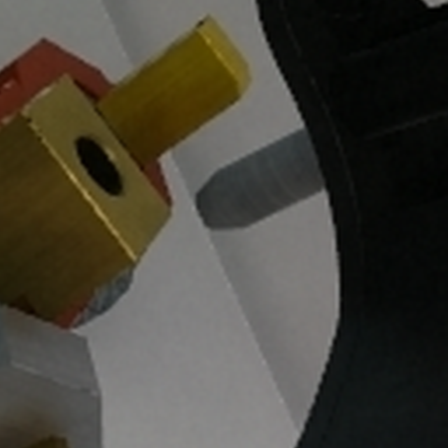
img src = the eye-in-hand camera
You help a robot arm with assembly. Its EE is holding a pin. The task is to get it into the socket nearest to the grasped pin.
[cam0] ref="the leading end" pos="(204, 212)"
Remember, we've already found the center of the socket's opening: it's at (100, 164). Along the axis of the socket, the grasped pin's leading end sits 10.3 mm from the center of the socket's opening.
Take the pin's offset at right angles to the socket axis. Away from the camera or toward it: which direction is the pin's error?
Toward the camera.
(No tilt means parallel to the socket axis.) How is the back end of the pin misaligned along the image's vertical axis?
Tilted down
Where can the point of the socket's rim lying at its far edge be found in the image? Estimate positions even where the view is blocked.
(112, 157)
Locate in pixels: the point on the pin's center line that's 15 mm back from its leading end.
(307, 161)
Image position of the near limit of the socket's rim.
(88, 172)
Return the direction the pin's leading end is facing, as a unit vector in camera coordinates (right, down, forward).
[-0.86, 0.45, 0.23]
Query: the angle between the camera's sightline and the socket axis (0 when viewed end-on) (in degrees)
66°
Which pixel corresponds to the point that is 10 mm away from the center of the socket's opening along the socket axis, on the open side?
(159, 122)
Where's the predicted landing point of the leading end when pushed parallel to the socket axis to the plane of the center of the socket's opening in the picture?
(141, 256)
